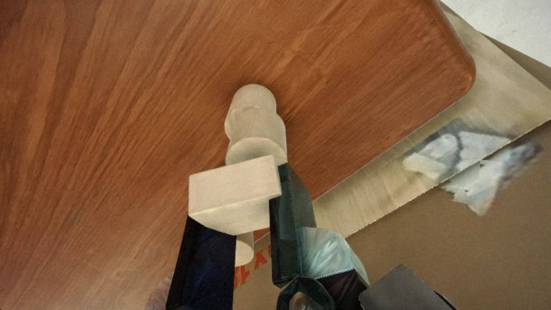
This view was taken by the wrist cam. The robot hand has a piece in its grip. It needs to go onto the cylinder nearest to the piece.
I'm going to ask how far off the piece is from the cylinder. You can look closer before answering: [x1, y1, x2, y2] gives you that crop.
[150, 90, 340, 280]
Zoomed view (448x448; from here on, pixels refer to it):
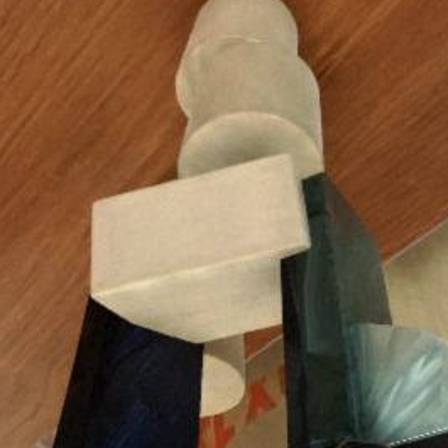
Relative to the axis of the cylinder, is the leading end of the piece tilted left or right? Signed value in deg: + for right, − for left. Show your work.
Leading end at (220, 218)
10 mm back along its center line: (227, 276)
If it were straight, that would be at (213, 264)
The difference has a component of 15.4 px right
At about 6.7 px/mm, that's 15.4 / 6.7 = 2.3 mm
Its back end leans asin(2.3 / 10) = 13° that way, so its leading end points left
Answer: -13
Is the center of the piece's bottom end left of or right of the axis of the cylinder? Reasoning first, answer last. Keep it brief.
Leading end at (220, 218), cylinder at (251, 177)
Gap along the axis ≈ 18.3 mm
Pushed straight on, it lands at (232, 151)
Its miss has a component of 22.5 px left
Scale that way ≈ 5.28 px/mm
Offset = 22.5 / 5.28 = 4.3 mm
Answer: Left
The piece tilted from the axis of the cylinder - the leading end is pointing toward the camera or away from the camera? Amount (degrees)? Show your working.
If it were straight, the piece would be seen about 43° from end-on
It's seen about 62° from end-on
Its back end leans 62 - 43 = 19° away from the camera, so its leading end points toward the camera
Answer: Toward, 19 degrees
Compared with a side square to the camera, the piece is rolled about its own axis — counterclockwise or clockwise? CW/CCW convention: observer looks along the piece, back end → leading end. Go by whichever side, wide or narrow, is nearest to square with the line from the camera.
Counterclockwise
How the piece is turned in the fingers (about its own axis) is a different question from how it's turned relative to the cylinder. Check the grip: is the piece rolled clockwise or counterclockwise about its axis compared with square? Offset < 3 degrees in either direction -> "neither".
Clockwise
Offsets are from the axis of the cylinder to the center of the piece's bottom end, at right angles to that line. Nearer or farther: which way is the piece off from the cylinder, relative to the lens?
Nearer
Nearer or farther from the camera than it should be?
nearer
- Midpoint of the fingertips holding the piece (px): (237, 248)
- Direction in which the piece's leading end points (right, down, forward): [-0.17, -0.82, 0.54]
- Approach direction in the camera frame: [0.01, -0.59, 0.81]
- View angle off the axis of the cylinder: 39 degrees
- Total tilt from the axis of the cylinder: 23 degrees
